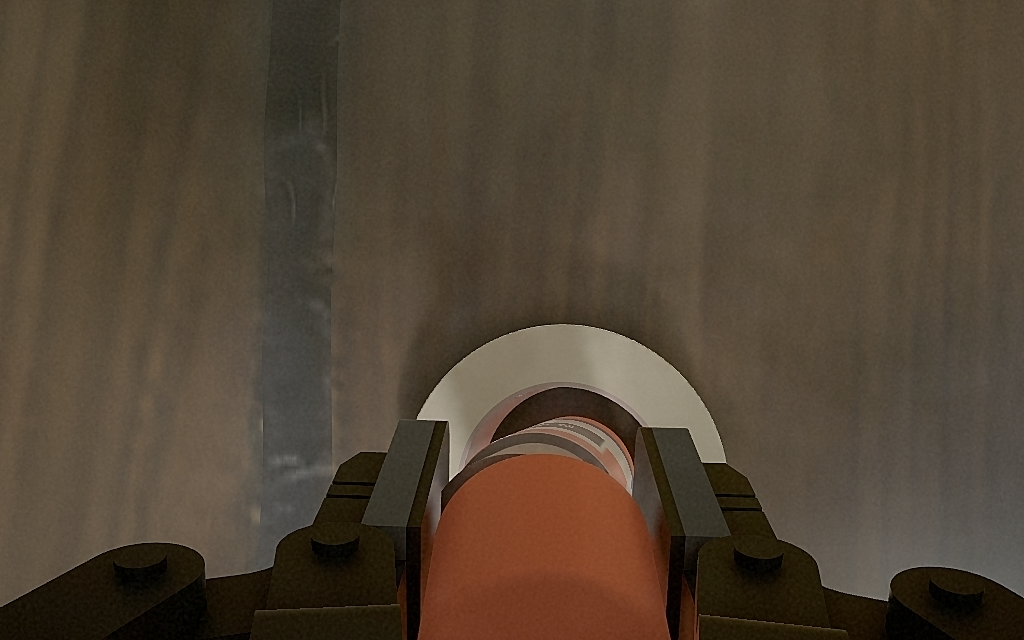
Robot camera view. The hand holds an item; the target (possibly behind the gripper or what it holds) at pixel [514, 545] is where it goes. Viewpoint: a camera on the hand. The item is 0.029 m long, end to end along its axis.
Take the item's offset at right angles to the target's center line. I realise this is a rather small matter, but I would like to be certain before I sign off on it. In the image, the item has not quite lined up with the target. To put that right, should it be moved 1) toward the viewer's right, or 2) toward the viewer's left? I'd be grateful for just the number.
2

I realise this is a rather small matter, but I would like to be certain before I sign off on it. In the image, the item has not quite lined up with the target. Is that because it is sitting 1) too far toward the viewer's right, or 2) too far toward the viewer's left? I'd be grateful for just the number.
1

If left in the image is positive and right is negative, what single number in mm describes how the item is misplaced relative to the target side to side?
-4.3 mm

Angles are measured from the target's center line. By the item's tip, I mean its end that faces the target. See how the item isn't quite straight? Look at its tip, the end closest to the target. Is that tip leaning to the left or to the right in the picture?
Left

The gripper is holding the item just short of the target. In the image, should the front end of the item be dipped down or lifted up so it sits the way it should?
down
